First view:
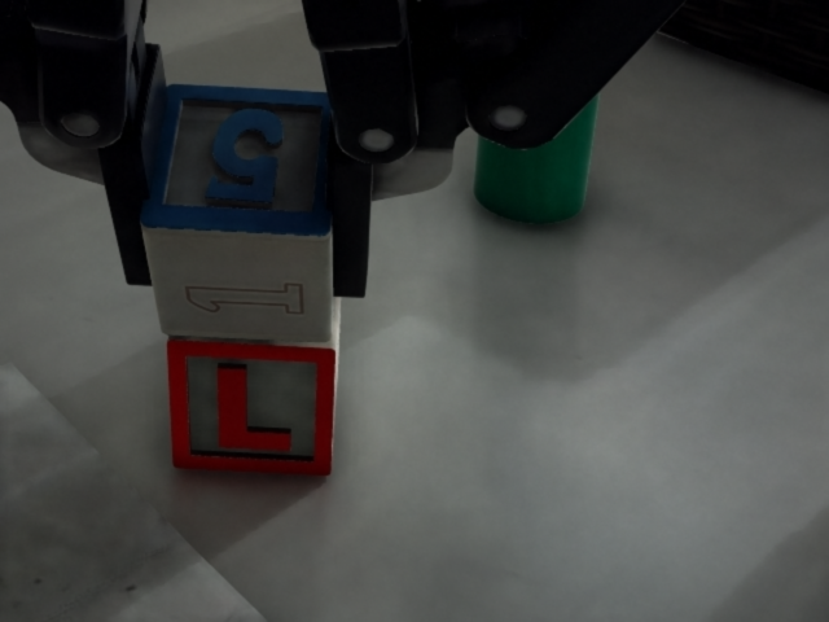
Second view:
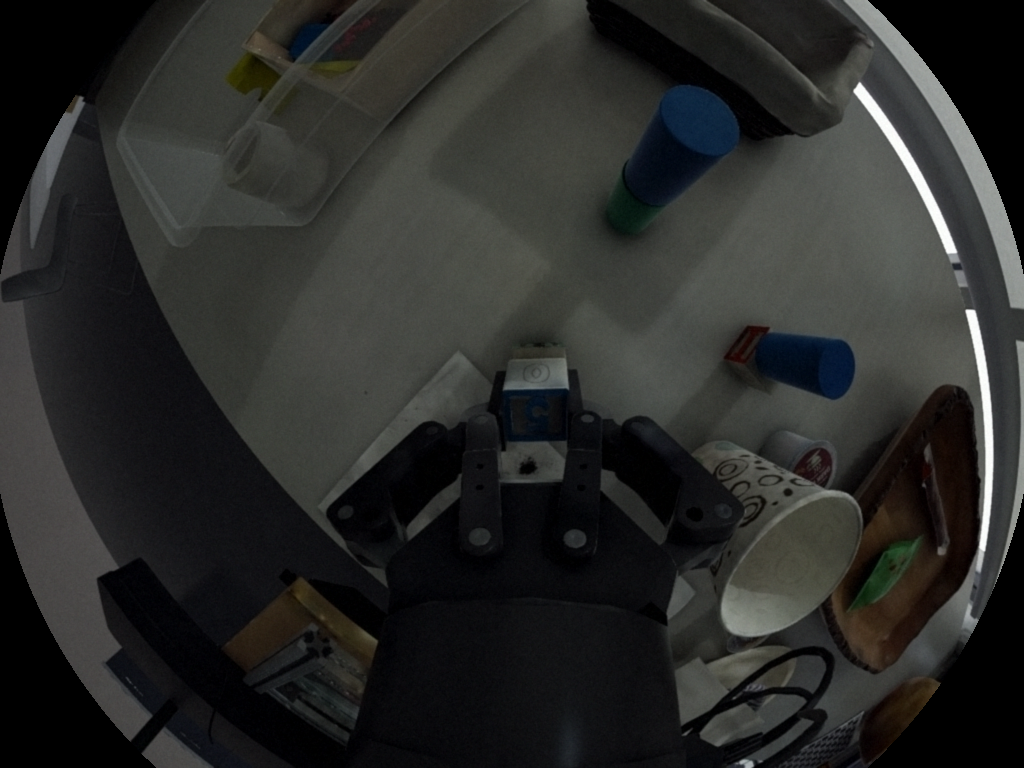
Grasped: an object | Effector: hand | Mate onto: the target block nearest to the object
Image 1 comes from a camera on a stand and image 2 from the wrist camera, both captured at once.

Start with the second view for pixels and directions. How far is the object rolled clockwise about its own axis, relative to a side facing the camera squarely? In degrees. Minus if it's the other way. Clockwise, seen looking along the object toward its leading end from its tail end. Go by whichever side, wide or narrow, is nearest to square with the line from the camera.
-4
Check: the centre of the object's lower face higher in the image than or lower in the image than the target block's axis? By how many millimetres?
Lower, 3.4 mm
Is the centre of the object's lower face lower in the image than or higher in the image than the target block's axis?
Lower
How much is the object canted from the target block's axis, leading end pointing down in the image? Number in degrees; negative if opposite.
-21
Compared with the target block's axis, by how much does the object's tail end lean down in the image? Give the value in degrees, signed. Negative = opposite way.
+21
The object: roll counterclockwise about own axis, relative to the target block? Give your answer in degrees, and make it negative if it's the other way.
-1
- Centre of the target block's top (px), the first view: x=259, y=296
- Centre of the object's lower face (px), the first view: x=254, y=268
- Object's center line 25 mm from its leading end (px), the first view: x=246, y=176
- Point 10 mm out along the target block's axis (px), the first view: x=259, y=249
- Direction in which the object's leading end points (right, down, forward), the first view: [-0.05, 0.56, 0.82]
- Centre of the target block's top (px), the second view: x=539, y=374
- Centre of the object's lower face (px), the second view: x=538, y=383
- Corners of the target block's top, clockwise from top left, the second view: x=511, y=348, x=565, y=346, x=567, y=401, x=513, y=402
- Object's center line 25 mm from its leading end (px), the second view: x=537, y=412
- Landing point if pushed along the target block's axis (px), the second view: x=538, y=381
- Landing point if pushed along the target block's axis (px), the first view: x=254, y=306
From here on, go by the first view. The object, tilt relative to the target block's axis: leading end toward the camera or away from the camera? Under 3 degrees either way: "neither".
Away
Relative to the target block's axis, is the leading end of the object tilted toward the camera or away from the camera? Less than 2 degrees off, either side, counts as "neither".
Away
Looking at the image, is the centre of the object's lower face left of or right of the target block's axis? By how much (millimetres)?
Left, 0.9 mm
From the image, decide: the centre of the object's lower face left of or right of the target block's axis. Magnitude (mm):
Left, 0.9 mm
